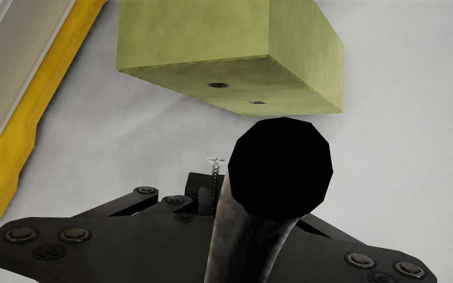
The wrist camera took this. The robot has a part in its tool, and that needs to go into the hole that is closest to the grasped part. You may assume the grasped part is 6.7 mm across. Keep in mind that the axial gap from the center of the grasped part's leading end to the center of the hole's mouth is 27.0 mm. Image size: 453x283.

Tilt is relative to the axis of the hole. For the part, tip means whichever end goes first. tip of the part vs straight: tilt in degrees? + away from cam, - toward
-10°

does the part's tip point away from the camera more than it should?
no

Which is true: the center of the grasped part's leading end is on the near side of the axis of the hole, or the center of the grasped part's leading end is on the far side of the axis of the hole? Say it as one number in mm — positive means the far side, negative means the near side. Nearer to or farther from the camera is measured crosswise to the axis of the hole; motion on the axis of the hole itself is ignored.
-2.2

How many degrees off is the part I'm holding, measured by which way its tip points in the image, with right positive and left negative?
4°
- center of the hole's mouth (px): [218, 85]
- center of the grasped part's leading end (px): [216, 158]
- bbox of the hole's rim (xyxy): [207, 83, 229, 87]
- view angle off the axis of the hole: 78°
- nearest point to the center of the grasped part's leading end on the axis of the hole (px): [216, 159]
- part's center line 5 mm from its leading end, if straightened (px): [216, 172]
